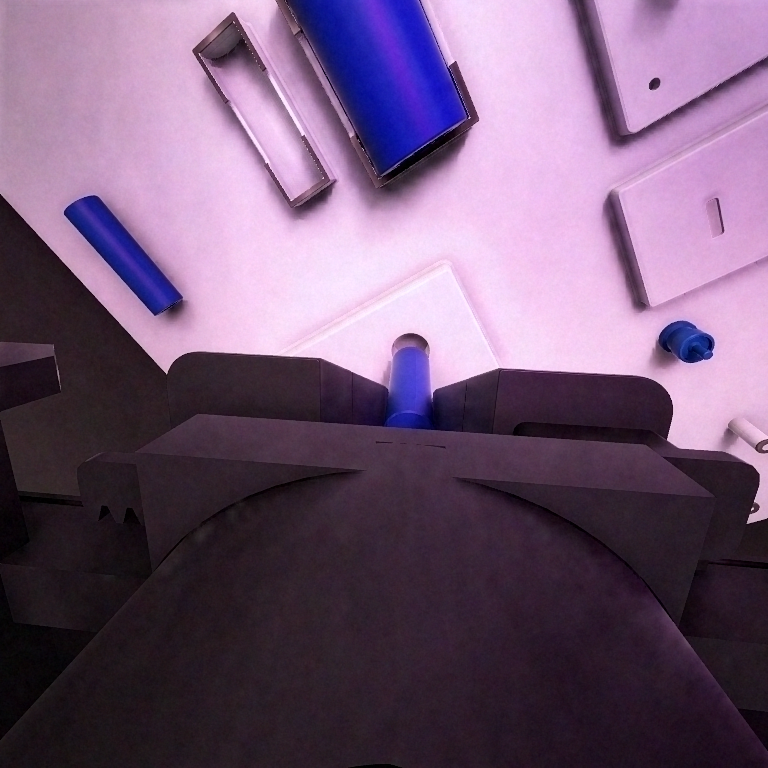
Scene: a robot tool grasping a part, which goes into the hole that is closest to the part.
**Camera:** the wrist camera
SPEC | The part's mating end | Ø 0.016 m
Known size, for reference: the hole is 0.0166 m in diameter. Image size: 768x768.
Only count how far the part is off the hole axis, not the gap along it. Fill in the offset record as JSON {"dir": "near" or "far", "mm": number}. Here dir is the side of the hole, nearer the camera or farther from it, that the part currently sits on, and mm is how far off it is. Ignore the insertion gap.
{"dir": "far", "mm": 1.9}
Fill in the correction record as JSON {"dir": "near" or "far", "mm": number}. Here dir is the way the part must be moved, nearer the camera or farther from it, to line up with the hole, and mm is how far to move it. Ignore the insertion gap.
{"dir": "near", "mm": 1.9}
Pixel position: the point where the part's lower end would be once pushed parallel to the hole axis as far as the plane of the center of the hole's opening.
(410, 355)
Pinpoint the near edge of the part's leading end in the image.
(411, 346)
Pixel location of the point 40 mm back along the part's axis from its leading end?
(408, 416)
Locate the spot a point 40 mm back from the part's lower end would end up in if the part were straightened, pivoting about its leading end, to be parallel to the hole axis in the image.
(409, 414)
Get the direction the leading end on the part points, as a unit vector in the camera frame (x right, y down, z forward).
[0.07, -0.49, 0.87]
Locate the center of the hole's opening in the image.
(410, 351)
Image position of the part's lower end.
(410, 363)
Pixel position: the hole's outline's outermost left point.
(391, 350)
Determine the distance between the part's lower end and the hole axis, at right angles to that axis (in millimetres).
1.9 mm
